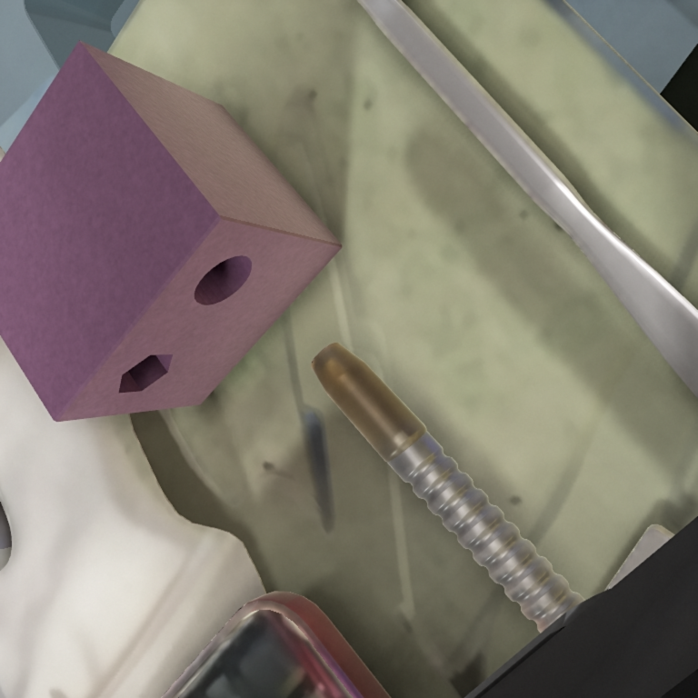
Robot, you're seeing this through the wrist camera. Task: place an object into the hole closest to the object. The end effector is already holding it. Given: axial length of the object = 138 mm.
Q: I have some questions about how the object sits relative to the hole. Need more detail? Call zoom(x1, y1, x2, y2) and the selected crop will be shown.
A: zoom(80, 130, 490, 540)
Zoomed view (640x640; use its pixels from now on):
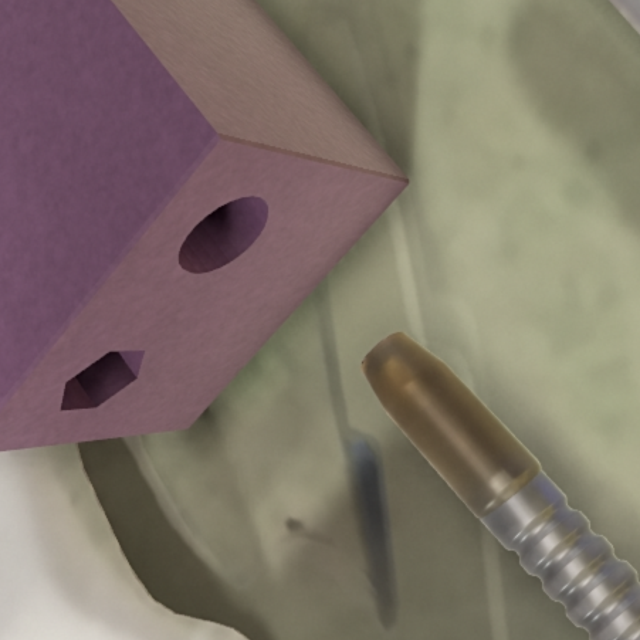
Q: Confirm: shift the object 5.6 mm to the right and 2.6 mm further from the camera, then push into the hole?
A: Not yet. That move goes the wrong way. Swing the object's tail end 3.5 degrees to the left, pivoting on its leading end. Move the object 5.6 mm to the left and 2.6 mm further from the camera. Then push it straight in.
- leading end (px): (380, 349)
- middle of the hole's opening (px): (224, 236)
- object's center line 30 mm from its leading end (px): (582, 571)
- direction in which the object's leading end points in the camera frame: [-0.65, -0.71, 0.27]
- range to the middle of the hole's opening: 13.1 cm
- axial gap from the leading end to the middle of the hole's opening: 22.3 mm
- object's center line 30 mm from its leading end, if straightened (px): (567, 583)
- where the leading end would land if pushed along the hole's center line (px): (258, 196)
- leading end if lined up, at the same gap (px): (342, 388)
